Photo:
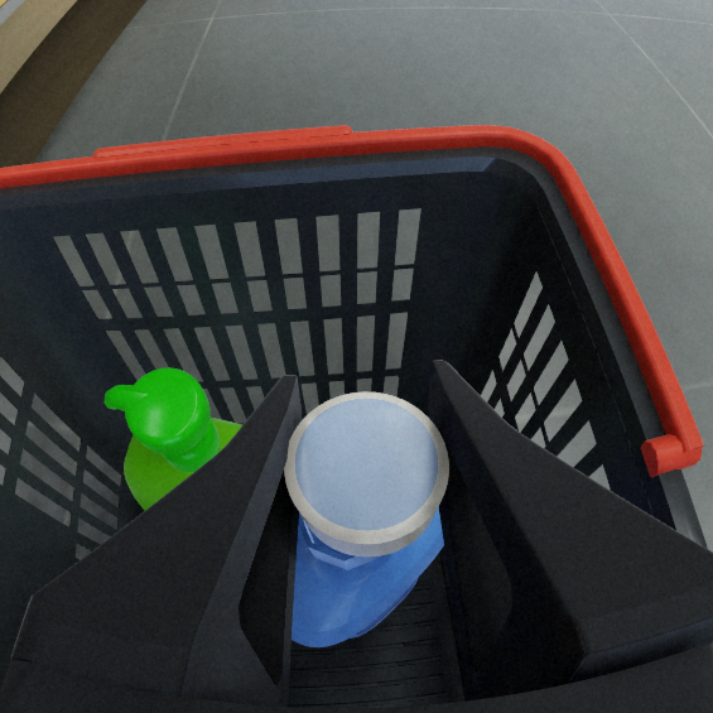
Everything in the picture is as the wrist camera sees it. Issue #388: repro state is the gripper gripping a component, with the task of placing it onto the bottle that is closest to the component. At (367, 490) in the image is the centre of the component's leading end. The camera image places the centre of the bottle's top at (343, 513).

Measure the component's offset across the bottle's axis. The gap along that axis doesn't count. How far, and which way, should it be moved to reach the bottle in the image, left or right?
6.3 mm left
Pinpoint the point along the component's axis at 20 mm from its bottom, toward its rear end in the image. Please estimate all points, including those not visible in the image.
(366, 464)
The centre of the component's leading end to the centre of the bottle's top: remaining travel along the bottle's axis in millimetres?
Unclear from nearly end-on: probably 18 to 33 mm. A side view would settle it.
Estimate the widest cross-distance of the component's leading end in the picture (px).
140 px
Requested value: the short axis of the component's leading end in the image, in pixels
129 px
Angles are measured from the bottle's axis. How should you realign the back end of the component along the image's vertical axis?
Tilt it up
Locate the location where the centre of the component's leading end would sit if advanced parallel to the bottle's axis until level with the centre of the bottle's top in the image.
(369, 512)
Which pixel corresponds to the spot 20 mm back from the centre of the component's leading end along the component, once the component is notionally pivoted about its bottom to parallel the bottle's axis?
(365, 461)
